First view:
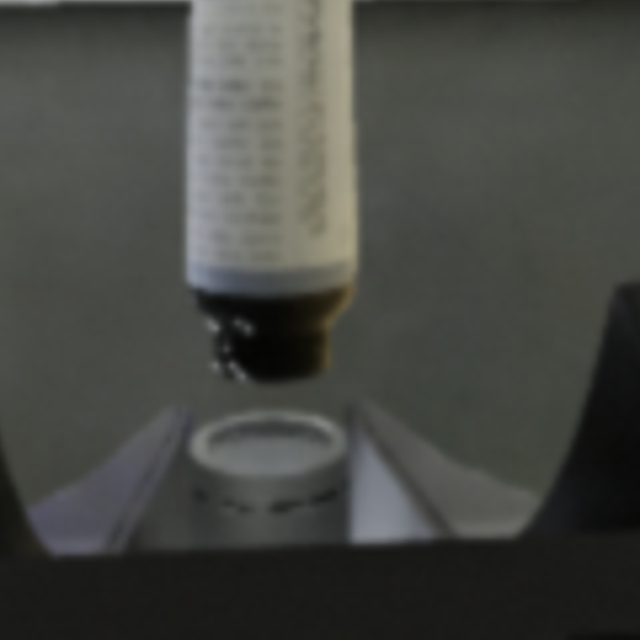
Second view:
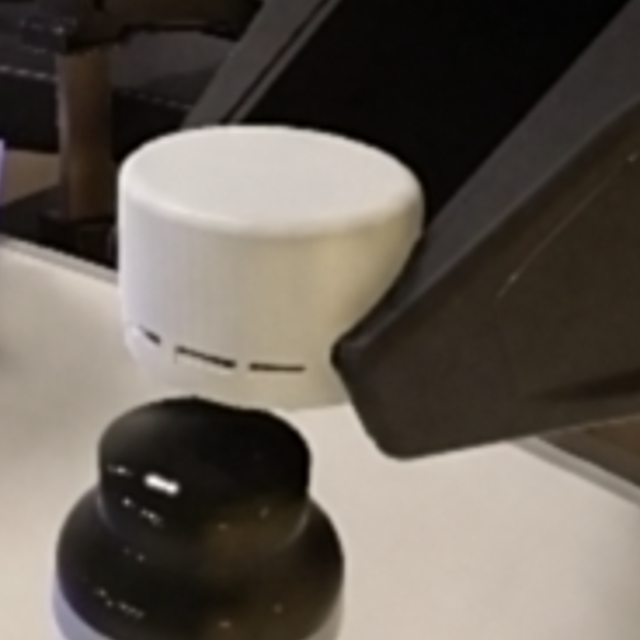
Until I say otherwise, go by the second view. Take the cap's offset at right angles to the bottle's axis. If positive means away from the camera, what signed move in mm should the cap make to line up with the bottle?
-4.8 mm
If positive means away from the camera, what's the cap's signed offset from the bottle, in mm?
+4.8 mm
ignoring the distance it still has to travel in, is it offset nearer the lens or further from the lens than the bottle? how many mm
further from the lens, 4.8 mm
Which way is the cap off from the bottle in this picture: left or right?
right
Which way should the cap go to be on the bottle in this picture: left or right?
left
